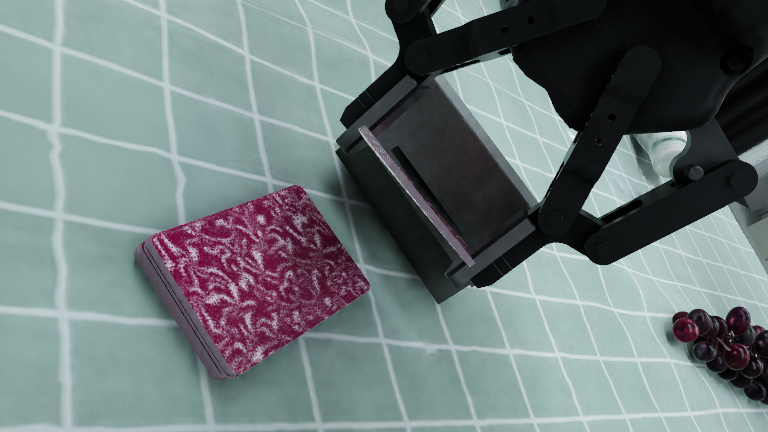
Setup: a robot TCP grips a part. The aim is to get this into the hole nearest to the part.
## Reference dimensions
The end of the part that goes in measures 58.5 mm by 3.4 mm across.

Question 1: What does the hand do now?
Swing the part's tail end 15.7° away from the camera, pivoting on its leading end. Roll it 4.5° clockwise, as seen from its tail end. Shift the part 2 mm down in the image. Then guide it straight in.
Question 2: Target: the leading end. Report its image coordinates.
(421, 197)
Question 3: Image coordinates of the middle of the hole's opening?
(430, 199)
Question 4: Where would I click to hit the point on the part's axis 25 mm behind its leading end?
(420, 196)
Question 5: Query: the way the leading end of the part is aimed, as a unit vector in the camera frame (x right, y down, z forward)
[0.07, -0.02, 1.00]
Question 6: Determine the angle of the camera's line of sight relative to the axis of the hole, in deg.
15.9
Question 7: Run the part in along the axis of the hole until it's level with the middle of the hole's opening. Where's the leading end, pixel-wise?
(428, 194)
